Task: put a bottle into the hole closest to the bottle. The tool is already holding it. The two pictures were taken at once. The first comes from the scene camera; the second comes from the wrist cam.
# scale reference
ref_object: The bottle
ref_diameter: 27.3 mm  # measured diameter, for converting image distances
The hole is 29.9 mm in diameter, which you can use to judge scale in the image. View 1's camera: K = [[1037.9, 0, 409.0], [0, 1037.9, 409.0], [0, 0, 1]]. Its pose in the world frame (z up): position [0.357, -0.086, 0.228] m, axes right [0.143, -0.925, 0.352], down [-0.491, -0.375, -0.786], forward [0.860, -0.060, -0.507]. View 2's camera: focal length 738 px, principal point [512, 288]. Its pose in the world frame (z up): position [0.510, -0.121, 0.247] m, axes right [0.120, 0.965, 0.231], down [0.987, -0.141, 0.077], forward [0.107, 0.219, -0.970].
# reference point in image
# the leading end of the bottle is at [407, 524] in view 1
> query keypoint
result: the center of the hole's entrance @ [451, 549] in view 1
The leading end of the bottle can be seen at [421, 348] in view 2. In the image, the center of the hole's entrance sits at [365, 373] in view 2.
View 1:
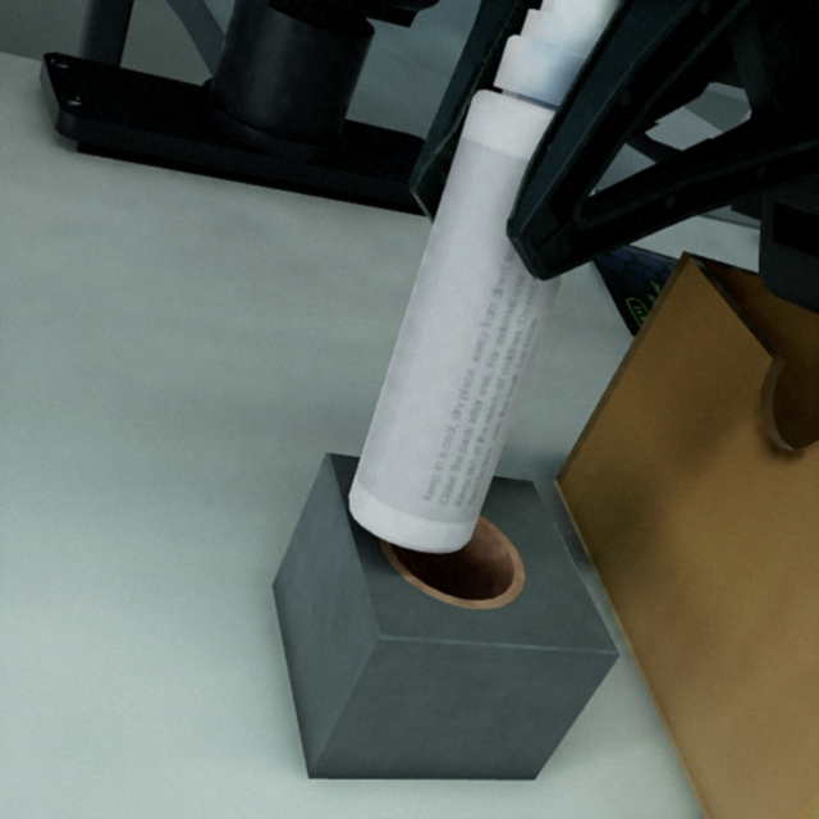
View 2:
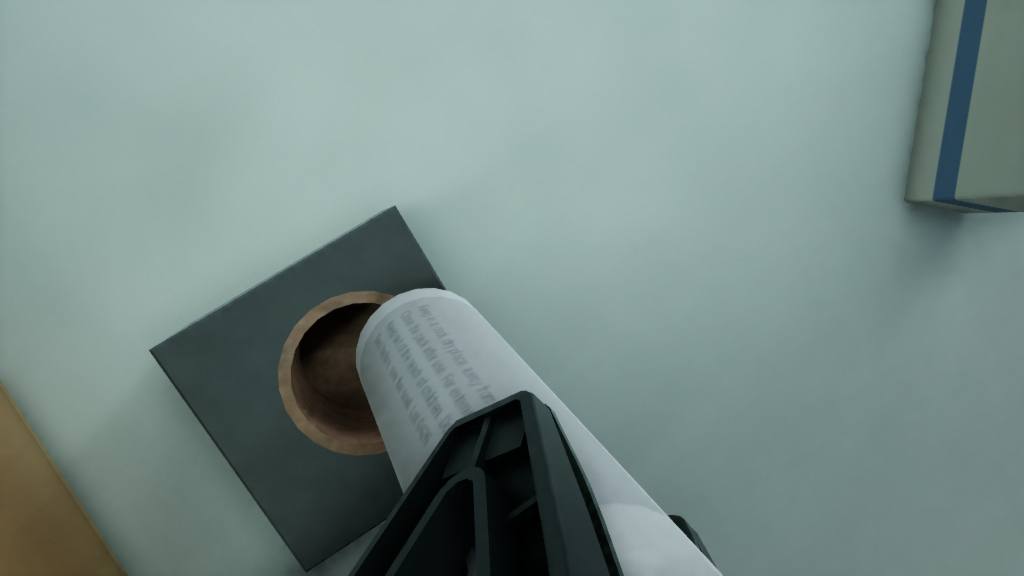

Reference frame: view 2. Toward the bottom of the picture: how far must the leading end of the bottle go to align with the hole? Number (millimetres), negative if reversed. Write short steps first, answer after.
Leading end at [421, 348], hole at [365, 373]
Gap along the axis ≈ 5.2 mm
Pushed straight in, it lands at [418, 344]
Its miss has a component of 27.4 px toward the top of the picture
Scale that way ≈ 4.68 px/mm
Offset = 27.4 / 4.68 = 5.9 mm
=> 5.9

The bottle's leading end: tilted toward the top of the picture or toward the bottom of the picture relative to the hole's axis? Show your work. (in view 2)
Leading end at [421, 348]
20 mm back along its center line: [446, 388]
If it were straight, that would be at [433, 365]
The difference has a component of 23.9 px toward the bottom of the picture
At about 5.46 px/mm, that's 23.9 / 5.46 = 4.4 mm
Its rear end leans asin(4.4 / 20) = 13° that way, so its leading end points toward the top of the picture
=> up
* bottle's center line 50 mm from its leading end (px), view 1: [480, 304]
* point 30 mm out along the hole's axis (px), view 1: [506, 445]
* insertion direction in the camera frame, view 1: [-0.35, 0.79, 0.51]
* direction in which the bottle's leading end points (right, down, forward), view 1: [-0.29, 0.91, 0.30]
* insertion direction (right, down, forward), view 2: [-0.23, -0.08, 0.97]
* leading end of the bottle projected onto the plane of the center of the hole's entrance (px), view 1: [398, 542]

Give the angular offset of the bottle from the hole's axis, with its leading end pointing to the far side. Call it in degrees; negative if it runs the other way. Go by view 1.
-13

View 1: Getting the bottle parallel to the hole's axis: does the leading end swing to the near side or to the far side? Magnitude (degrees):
far side, 13°
